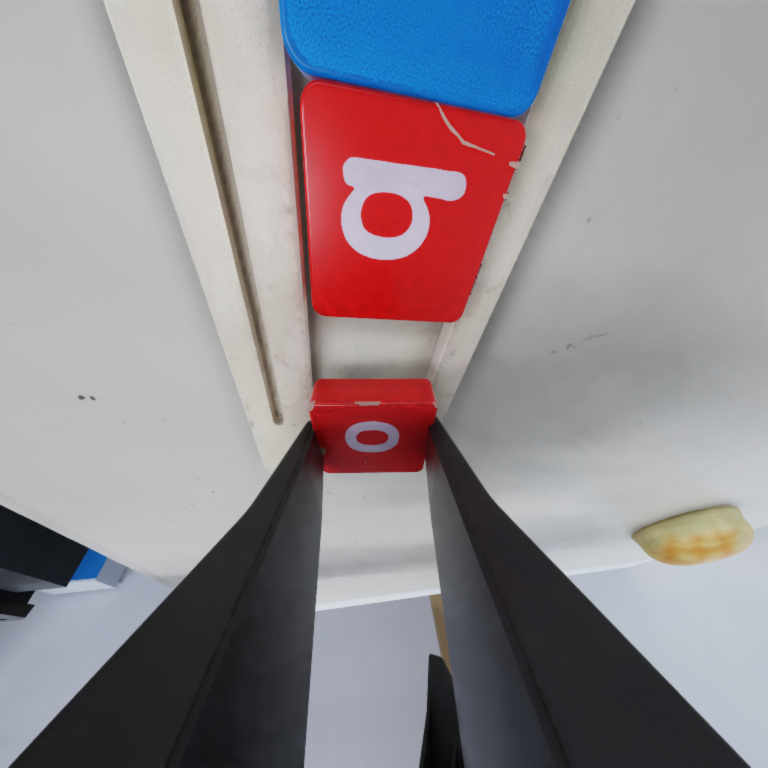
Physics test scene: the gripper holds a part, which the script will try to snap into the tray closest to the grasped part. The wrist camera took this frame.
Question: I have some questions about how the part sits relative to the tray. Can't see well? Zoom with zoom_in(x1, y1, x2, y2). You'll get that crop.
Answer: zoom_in(250, 220, 580, 550)
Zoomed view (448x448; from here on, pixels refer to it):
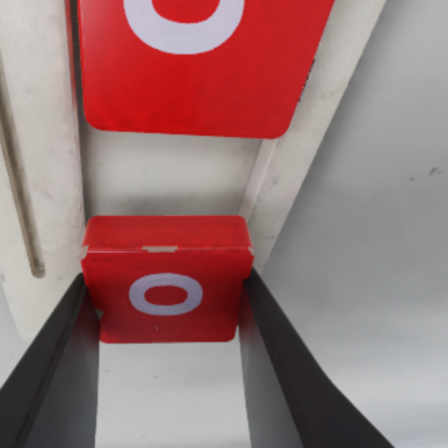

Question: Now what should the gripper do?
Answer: Swing the part's tail end 5° right and 3° to the far side, pivoting on its leading end. Roll it 6° clockwise, as seen from its tail end. Shift the part 1.7 mm to the near side. Then push it straight in.

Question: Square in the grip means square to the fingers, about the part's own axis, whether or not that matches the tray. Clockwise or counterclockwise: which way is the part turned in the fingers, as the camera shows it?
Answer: clockwise

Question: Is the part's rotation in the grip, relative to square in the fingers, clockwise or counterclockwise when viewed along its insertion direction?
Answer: Clockwise

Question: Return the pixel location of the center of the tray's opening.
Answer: [162, 254]

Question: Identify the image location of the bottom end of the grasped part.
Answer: [166, 268]

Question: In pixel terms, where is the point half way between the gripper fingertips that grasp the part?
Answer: [172, 290]

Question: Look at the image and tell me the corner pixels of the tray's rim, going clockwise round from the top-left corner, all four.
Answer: [71, 102], [285, 117], [208, 330], [90, 335]

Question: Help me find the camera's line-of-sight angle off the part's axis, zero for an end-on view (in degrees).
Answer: 49

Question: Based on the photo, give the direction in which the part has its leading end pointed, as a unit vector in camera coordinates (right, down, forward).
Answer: [-0.04, -0.67, 0.74]

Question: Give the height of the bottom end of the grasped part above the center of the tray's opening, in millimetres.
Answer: 2.8

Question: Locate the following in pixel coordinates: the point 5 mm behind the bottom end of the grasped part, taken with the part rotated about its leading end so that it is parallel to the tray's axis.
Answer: [169, 286]

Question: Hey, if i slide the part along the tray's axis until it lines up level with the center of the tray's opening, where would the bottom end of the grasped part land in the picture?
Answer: [165, 258]
